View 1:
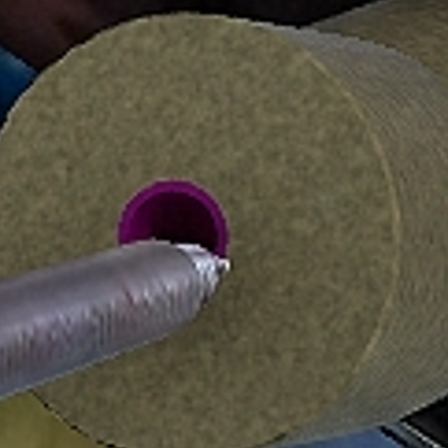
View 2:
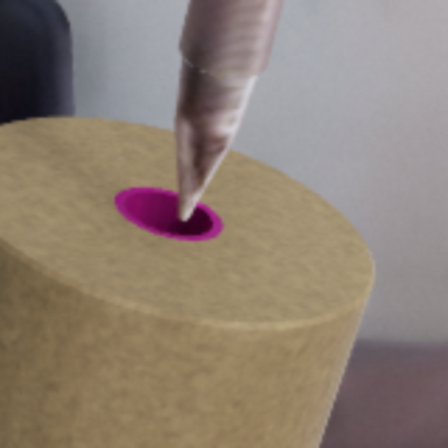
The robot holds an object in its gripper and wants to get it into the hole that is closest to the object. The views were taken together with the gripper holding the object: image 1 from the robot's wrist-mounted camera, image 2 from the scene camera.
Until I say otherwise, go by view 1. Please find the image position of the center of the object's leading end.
(225, 264)
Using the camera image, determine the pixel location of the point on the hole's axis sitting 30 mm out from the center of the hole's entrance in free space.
(47, 240)
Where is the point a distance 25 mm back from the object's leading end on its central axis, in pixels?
(138, 292)
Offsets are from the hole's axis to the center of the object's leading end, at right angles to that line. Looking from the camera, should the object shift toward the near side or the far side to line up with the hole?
Far side
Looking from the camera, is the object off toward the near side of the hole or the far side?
Near side
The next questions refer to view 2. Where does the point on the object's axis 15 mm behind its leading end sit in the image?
(212, 101)
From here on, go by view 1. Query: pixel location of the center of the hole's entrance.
(172, 238)
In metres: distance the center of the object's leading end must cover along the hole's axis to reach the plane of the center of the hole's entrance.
0.0034 m
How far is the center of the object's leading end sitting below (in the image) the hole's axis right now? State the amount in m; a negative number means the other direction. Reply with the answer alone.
0.0030
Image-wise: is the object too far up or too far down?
Too far down
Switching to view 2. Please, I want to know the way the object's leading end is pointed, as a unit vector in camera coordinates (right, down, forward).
[-0.27, 0.88, 0.40]
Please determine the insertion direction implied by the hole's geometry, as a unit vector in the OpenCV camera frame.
[-0.31, 0.90, 0.30]
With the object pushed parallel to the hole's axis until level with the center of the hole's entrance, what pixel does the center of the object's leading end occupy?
(174, 245)
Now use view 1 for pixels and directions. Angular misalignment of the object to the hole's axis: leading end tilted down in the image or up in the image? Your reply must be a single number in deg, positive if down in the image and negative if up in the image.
-6
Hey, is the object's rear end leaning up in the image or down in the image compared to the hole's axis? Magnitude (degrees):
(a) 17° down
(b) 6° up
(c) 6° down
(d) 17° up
c
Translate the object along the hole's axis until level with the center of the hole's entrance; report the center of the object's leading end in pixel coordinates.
(238, 263)
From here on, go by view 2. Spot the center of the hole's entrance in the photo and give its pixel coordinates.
(168, 213)
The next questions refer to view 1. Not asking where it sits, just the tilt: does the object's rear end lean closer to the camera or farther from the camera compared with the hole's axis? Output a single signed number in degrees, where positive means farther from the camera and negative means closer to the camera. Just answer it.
-3
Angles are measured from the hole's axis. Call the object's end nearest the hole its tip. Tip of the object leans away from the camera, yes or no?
Yes
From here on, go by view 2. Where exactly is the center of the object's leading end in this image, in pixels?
(183, 218)
